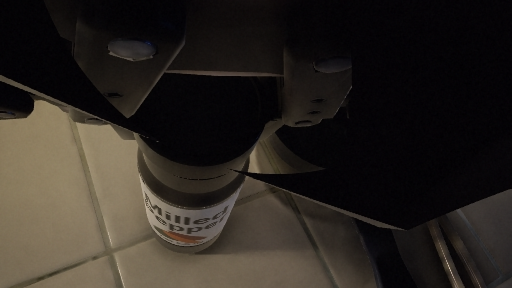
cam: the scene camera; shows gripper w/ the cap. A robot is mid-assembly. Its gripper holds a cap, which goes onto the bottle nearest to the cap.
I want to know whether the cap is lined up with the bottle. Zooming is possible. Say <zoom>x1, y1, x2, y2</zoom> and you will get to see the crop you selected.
<zoom>140, 30, 330, 220</zoom>
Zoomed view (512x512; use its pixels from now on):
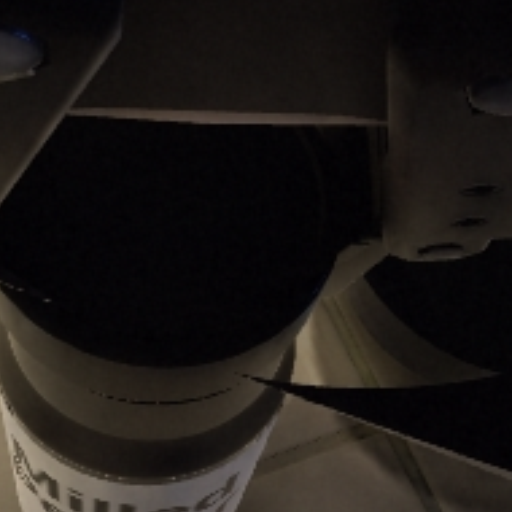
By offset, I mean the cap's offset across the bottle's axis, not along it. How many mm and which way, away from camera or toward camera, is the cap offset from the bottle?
2.5 mm away from the camera.
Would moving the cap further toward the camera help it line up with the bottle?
Yes
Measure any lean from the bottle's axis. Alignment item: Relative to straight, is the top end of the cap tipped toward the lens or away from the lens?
The top end is tipped 4.2° toward the lens.
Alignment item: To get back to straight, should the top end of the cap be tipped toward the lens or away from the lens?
The top end should be tipped 4.2° away from the lens.
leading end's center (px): (156, 241)
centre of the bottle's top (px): (157, 265)
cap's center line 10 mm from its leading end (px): (161, 204)
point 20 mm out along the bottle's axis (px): (167, 176)
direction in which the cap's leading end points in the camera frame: [-0.20, 0.40, 0.89]
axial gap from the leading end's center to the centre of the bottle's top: 0.0017 m
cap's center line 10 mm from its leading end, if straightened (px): (161, 199)
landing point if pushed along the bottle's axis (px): (156, 248)
